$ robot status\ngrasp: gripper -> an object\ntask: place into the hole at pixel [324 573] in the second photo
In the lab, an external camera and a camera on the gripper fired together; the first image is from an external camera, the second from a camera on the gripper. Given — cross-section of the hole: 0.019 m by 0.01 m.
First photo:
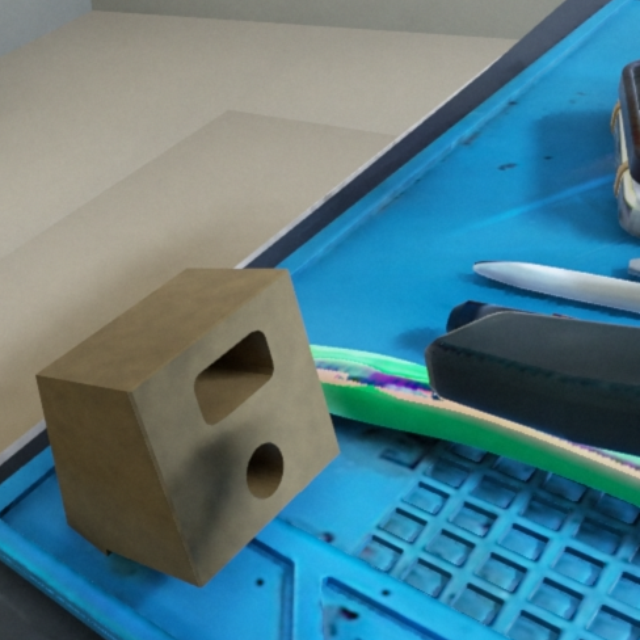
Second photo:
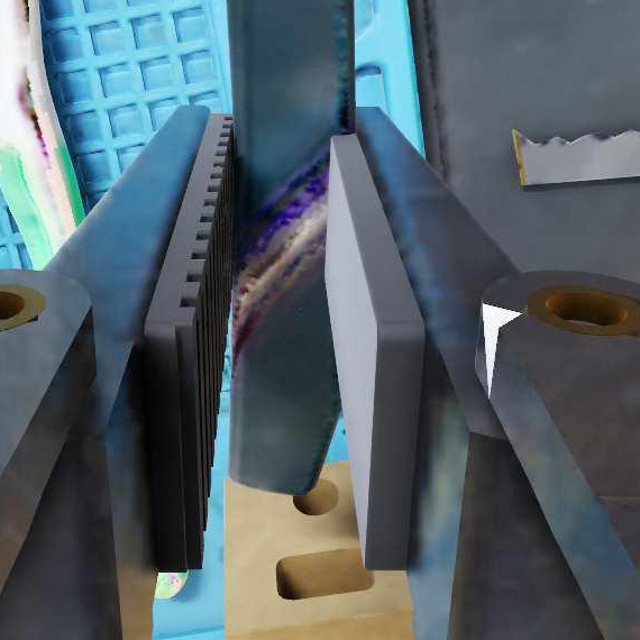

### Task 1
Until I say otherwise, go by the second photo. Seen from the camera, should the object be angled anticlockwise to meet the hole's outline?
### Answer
Yes
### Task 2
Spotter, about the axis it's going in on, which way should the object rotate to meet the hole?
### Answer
Counterclockwise
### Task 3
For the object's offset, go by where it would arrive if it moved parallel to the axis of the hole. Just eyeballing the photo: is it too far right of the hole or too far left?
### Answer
It's too far left.
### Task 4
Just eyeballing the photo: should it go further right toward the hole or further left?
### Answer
It should go further right.
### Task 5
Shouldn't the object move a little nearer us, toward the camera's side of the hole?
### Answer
No
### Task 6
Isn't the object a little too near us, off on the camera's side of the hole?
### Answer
Yes
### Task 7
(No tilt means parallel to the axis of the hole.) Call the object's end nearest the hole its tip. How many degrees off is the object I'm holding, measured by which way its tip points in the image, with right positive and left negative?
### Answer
-8°
